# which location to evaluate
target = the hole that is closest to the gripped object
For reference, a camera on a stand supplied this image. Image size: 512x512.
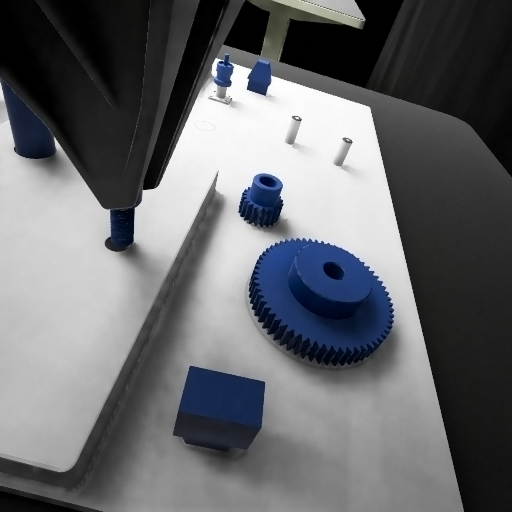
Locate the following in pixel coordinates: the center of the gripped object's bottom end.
[122, 239]
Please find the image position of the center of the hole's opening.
[117, 243]
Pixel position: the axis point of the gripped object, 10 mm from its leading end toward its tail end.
[122, 220]
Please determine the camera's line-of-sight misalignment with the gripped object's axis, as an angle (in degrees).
45
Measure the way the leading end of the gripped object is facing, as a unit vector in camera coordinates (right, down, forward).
[-0.26, 0.68, 0.69]
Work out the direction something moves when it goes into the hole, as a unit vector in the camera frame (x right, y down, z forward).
[-0.24, 0.70, 0.67]
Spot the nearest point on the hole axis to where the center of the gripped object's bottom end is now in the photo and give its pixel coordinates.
[117, 239]
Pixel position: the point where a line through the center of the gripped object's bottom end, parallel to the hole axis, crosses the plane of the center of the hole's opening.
[122, 243]
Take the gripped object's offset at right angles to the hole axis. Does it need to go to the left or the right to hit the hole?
left
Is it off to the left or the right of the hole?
right
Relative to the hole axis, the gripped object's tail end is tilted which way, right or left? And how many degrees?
1° right
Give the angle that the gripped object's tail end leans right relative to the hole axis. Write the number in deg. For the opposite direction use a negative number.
1
